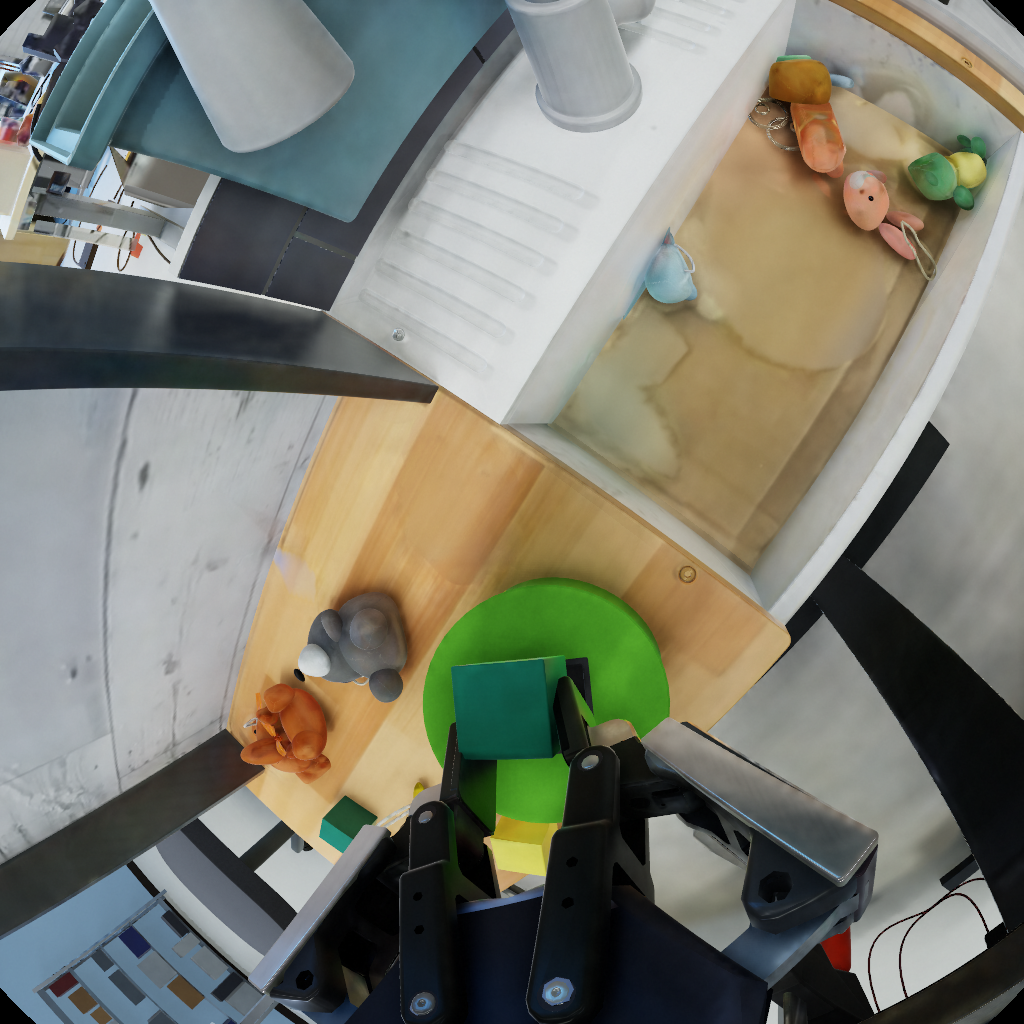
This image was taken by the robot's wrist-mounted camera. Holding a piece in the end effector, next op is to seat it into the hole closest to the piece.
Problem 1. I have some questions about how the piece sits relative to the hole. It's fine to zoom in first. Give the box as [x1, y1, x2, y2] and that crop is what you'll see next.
[450, 610, 640, 800]
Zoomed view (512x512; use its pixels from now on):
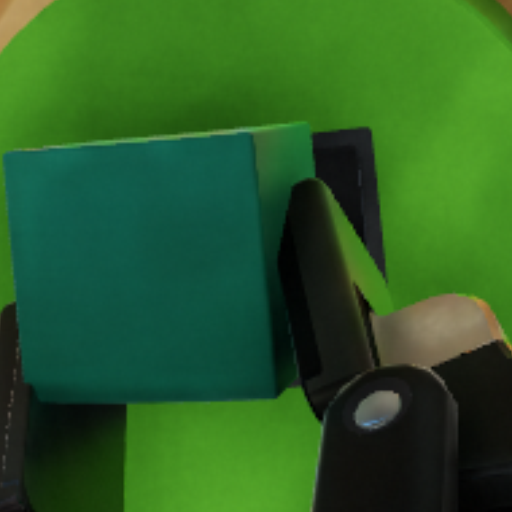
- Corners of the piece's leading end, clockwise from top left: (95, 141), (310, 121), (333, 345), (116, 355)
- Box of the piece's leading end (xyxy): [95, 121, 333, 355]

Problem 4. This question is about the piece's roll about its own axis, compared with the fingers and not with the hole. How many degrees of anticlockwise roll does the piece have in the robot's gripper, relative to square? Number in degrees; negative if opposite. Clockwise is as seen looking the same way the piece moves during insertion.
-18
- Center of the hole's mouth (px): (254, 266)

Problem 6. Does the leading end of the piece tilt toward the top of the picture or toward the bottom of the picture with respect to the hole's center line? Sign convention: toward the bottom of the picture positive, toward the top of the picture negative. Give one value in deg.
1

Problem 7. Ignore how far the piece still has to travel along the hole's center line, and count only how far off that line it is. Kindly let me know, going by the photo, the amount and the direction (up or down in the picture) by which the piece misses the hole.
Up, 4.3 mm

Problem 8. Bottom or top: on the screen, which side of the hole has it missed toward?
top

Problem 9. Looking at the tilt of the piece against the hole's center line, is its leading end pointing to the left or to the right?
Right

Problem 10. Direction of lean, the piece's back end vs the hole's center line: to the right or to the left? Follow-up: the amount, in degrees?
Left, 11°
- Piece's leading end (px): (211, 242)
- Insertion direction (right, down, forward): [0.13, 0.24, 0.96]
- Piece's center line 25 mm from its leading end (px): (146, 270)

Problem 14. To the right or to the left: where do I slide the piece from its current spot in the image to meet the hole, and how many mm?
To the right, 5.1 mm
